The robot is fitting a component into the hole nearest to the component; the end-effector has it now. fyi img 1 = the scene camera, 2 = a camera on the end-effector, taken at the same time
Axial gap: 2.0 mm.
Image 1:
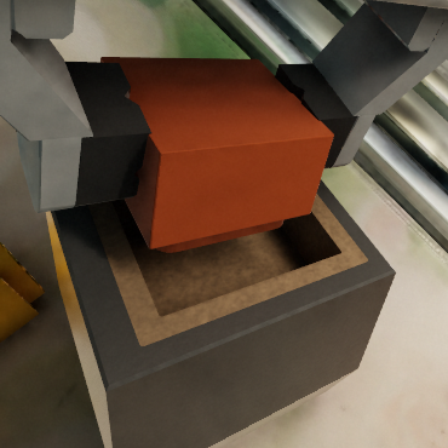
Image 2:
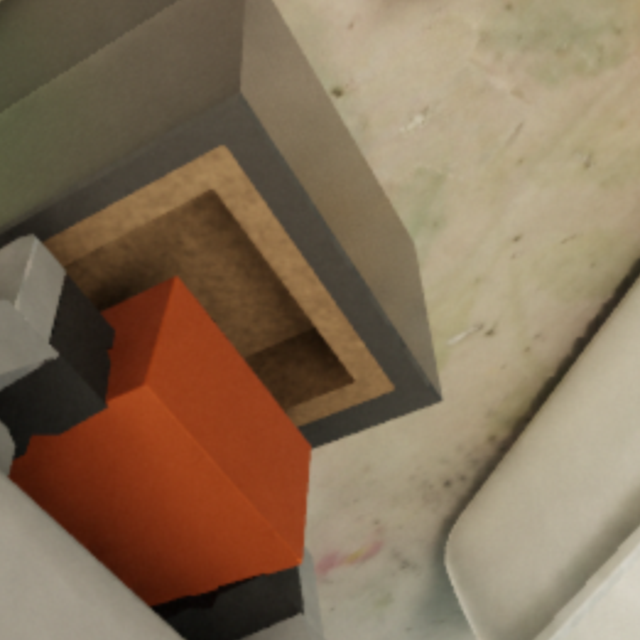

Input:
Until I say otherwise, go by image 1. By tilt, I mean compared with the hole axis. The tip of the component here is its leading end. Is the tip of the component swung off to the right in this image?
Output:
No.
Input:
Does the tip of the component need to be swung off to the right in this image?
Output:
Yes.
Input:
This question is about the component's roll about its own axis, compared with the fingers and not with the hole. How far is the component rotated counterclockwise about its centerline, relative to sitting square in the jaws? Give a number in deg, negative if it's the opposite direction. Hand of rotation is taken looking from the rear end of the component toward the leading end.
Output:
0
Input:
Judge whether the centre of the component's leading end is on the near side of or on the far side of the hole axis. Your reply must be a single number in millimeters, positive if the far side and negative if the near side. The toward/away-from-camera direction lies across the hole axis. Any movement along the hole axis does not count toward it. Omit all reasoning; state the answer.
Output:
3.0
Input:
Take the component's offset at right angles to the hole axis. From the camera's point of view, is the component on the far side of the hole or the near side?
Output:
The far side
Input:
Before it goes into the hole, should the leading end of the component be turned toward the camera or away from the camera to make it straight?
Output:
away
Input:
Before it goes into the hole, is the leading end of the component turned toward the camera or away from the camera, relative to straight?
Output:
toward
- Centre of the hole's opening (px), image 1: [223, 217]
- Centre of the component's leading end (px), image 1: [201, 199]
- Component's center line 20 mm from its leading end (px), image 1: [215, 116]
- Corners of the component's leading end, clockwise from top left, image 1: [112, 170], [234, 156], [288, 227], [157, 258]
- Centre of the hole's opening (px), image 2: [173, 347]
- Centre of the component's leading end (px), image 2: [156, 383]
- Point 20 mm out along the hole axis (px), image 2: [160, 464]
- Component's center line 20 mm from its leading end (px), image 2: [126, 494]
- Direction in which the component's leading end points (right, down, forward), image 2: [0.11, -0.67, 0.74]
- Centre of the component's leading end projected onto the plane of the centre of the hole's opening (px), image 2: [158, 373]
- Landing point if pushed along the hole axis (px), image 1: [201, 206]
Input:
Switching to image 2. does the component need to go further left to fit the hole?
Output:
no
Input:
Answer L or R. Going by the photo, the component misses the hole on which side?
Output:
L
